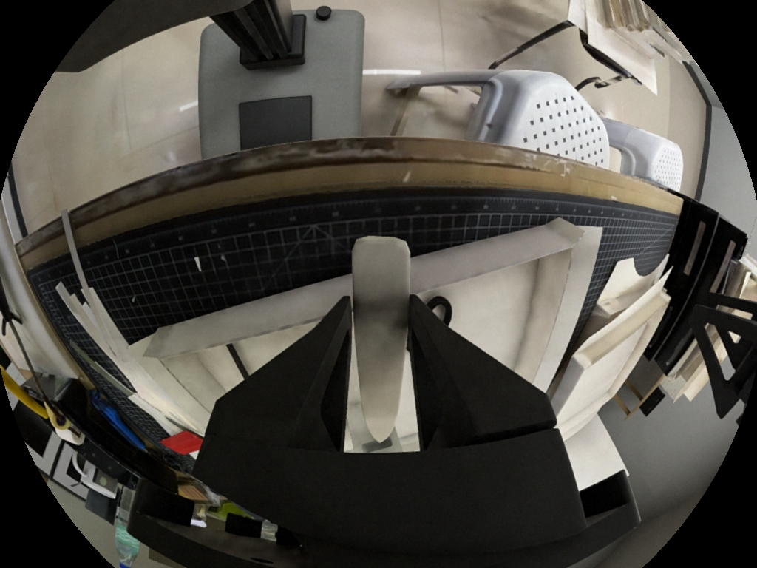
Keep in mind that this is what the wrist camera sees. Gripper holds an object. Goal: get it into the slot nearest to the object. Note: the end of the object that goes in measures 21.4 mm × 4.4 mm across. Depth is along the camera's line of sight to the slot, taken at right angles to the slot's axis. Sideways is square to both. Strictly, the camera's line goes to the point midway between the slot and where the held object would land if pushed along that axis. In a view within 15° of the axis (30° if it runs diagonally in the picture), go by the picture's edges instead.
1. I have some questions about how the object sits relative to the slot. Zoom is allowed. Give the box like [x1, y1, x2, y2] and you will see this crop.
[330, 380, 430, 480]
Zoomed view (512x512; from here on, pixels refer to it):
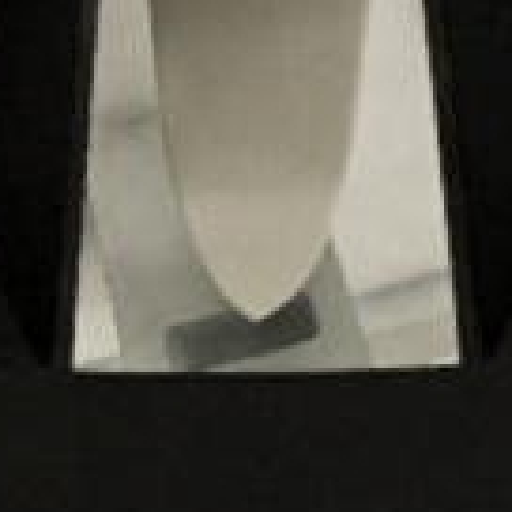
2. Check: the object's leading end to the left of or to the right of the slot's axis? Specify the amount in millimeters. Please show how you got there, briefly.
Leading end at (255, 312), slot at (241, 334)
Gap along the axis ≈ 7.8 mm
Pushed straight in, it lands at (263, 328)
Its miss has a component of 22.8 px right
Scale that way ≈ 5.74 px/mm
Offset = 22.8 / 5.74 = 4.0 mm
=> 4.0 mm right
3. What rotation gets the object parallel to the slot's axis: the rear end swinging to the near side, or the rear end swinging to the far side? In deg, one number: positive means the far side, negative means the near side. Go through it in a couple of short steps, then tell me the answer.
Leading end at (255, 312)
50 mm back along its center line: (258, 184)
If it were straight, that would be at (194, 182)
The difference has a component of 25.3 px to the near side
At about 6.1 px/mm, that's 25.3 / 6.1 = 4.1 mm
Its rear end leans asin(4.1 / 50) = 5° that way, so its leading end points to the far side
=> 5
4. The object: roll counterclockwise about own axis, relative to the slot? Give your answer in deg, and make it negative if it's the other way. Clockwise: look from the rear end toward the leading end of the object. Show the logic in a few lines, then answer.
Across its leading end, its midline runs from (247, 311) to (264, 313)
Matched to the slot, that would run from (247, 314) to (264, 310)
So it's rolled about 21° clockwise
=> -21
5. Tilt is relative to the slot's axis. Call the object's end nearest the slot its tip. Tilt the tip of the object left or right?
Right
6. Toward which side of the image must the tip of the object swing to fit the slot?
Right
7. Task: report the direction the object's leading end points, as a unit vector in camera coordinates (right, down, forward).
[0.00, 0.82, 0.57]
